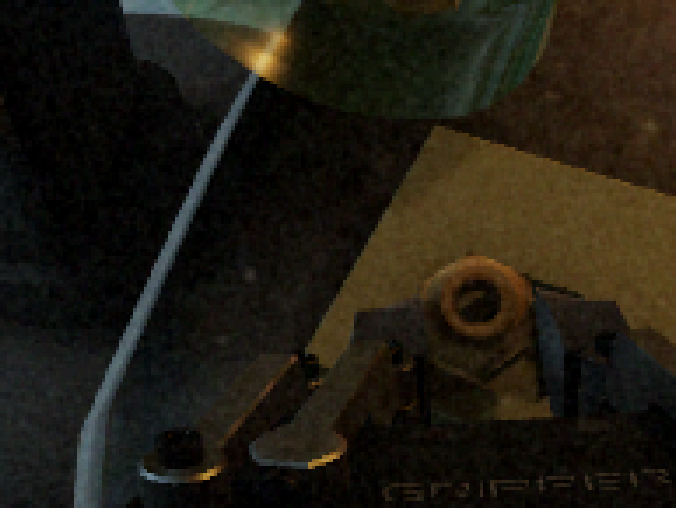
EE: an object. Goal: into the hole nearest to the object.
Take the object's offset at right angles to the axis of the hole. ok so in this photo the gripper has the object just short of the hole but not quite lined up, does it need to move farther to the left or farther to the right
farther to the right
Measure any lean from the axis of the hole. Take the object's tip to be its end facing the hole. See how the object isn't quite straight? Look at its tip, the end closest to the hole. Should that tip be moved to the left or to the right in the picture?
Right
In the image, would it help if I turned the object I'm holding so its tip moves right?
Yes
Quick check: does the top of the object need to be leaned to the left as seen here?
Yes.
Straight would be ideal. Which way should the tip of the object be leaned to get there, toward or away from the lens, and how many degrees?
Toward the lens, 13°
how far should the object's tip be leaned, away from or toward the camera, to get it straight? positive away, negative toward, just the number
-13°
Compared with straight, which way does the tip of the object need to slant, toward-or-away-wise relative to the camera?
Toward the camera
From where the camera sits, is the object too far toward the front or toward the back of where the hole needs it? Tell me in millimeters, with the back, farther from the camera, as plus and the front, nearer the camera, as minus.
+1.6 mm
